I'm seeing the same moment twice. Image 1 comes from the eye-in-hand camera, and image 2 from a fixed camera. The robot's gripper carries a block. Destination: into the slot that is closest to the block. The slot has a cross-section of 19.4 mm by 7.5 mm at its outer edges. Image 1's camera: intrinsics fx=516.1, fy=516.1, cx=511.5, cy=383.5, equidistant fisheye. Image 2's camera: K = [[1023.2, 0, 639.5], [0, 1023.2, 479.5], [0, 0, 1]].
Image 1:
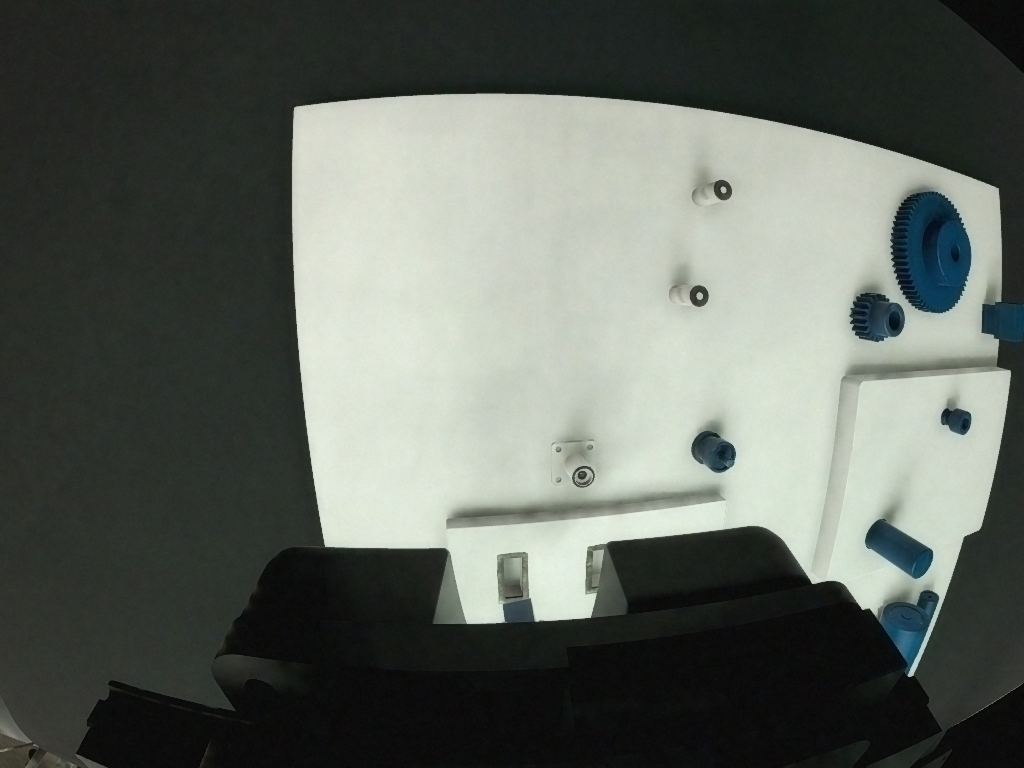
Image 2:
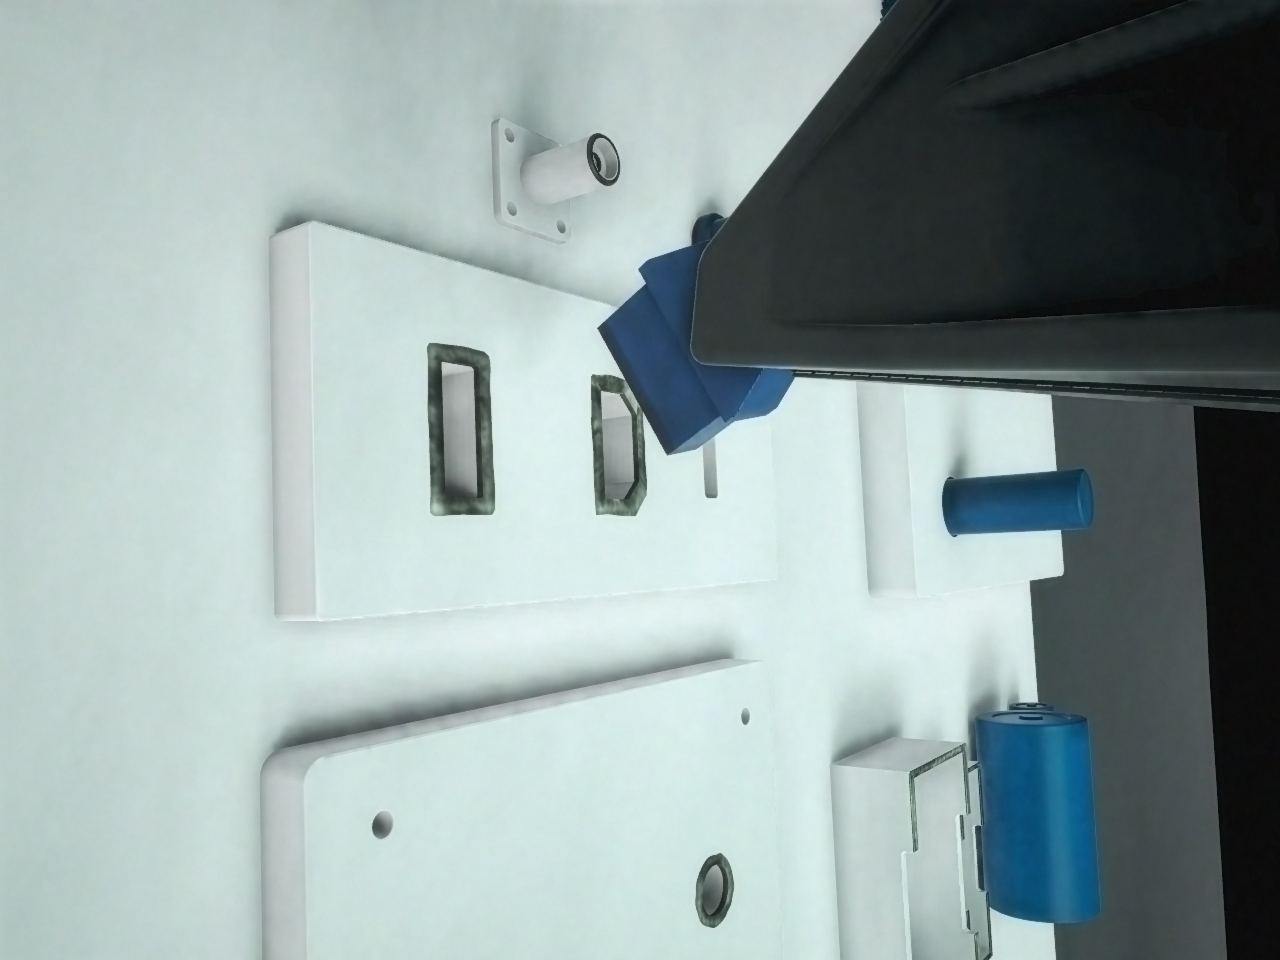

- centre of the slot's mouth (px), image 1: (513, 578)
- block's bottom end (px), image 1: (523, 624)
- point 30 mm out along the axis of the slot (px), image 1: (523, 623)
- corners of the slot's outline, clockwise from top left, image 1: (503, 558), (522, 557), (523, 597), (504, 598)
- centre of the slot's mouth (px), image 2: (462, 430)
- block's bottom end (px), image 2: (647, 388)
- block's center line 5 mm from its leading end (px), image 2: (674, 366)
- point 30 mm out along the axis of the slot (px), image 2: (633, 404)
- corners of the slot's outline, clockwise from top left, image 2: (441, 359), (479, 365), (483, 498), (444, 497)
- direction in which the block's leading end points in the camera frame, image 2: [-0.65, 0.49, 0.58]
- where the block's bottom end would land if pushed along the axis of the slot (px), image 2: (459, 418)
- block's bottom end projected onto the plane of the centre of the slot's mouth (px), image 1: (512, 575)
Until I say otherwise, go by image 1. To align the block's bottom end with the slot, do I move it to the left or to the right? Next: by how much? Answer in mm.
0.2 mm right
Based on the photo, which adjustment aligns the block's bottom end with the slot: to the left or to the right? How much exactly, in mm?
0.2 mm right
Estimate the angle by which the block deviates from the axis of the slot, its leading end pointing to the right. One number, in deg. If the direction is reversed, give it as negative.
2
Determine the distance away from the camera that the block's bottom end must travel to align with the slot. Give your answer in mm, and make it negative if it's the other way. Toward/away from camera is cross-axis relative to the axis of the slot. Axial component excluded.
1.6
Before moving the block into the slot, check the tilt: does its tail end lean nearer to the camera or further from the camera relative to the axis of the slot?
nearer
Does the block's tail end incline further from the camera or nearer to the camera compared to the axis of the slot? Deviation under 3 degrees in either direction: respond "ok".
nearer
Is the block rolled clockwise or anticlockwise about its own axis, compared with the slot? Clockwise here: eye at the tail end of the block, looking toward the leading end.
anticlockwise
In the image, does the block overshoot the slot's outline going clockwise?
No.
